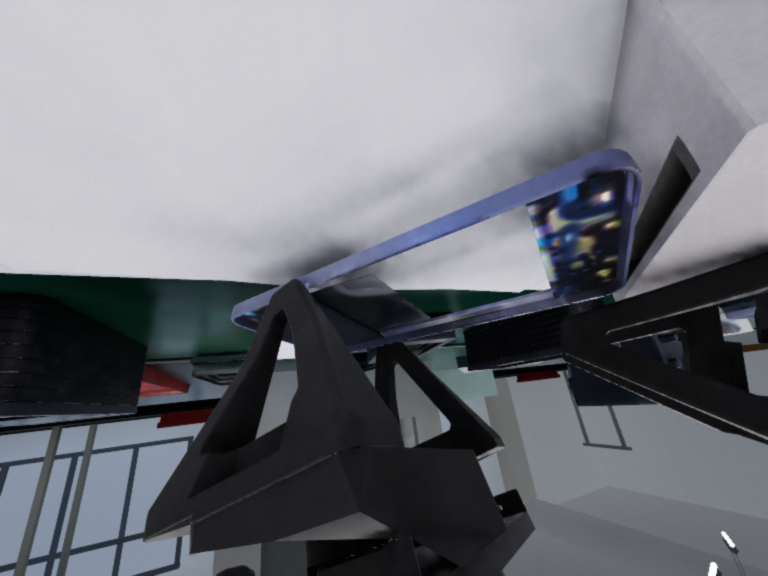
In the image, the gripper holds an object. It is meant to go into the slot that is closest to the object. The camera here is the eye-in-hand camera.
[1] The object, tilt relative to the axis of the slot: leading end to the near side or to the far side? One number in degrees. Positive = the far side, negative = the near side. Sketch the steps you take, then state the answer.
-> If it were straight, the object would be seen about 76° from end-on
It's seen about 77° from end-on
Its tail end leans 77 - 76 = 1° to the far side, so its leading end points to the near side
=> -1
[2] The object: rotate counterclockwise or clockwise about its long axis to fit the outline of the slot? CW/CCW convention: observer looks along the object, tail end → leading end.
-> Clockwise
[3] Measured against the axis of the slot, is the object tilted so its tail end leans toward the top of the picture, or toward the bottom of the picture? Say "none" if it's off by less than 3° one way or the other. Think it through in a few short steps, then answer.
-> Leading end at (629, 235)
50 mm back along its center line: (477, 279)
If it were straight, that would be at (476, 279)
The difference has a component of 0.1 px toward the top of the picture
At about 2.46 px/mm, that's 0.1 / 2.46 = 0.0 mm
Its tail end leans asin(0.0 / 50) = 0° that way
=> none
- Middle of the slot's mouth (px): (642, 236)
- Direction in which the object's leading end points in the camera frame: [0.84, -0.28, -0.47]
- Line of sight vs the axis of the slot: 75°
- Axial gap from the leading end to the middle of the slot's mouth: 3.0 mm
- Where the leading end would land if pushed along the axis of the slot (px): (640, 231)
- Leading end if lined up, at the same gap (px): (630, 240)
